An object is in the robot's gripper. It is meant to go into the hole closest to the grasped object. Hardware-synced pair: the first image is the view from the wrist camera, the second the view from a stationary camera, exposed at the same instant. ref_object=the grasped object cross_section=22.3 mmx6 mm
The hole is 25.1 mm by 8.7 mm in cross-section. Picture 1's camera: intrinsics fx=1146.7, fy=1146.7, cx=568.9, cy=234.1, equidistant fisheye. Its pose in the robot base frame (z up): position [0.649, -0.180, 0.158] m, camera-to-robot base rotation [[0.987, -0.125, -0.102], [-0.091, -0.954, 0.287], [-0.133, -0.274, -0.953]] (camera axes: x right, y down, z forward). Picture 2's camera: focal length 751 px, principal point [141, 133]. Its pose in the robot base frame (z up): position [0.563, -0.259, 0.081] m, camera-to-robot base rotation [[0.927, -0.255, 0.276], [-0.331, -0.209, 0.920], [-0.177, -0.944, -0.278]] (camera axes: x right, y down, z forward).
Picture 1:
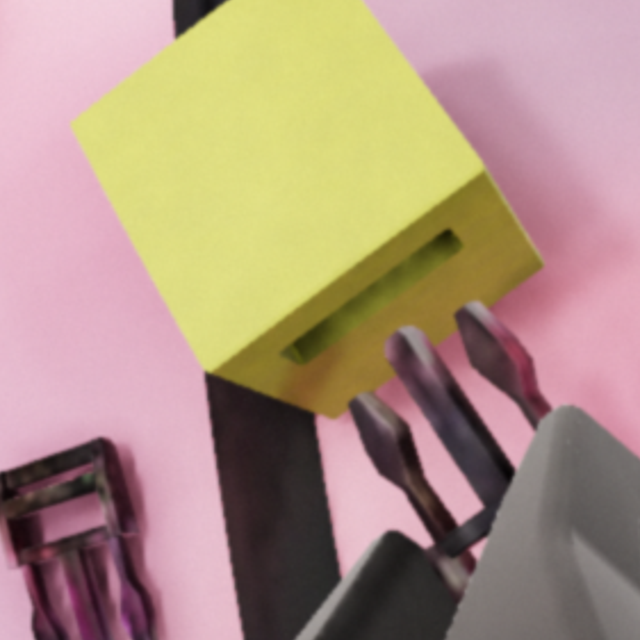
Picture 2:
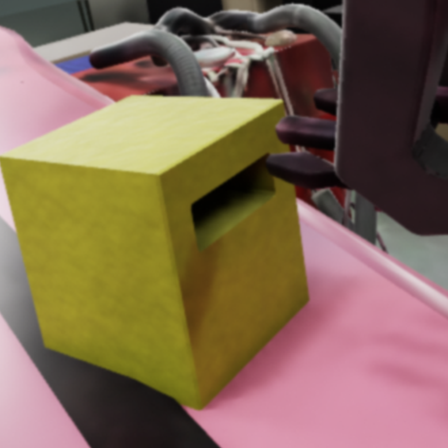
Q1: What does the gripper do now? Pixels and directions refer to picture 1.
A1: Tilt the object's back end 4 deg toward the camera, pivoting on its leading end. Twist it 21 deg clockwise, as seen from its back end. Move the object 13.1 mm away from the camera. Then push it straight in.

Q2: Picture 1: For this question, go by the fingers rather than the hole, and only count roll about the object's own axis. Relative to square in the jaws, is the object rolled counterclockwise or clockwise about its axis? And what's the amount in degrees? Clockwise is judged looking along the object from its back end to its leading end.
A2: Counterclockwise, 2 deg
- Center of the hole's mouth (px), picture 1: [372, 299]
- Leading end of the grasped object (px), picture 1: [398, 334]
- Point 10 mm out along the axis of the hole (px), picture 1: [417, 366]
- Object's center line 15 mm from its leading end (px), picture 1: [476, 452]
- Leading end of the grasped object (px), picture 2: [281, 128]
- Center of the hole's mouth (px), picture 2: [236, 199]
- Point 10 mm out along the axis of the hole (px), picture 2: [286, 206]
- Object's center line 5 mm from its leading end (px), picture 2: [308, 132]
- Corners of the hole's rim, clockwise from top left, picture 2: [190, 205], [269, 151], [275, 194], [198, 253]
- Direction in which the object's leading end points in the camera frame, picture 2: [-0.75, -0.12, 0.65]
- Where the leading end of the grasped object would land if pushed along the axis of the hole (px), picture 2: [231, 126]
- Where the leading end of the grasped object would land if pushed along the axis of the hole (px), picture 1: [350, 263]

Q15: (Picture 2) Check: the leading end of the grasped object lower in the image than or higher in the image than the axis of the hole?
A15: Higher
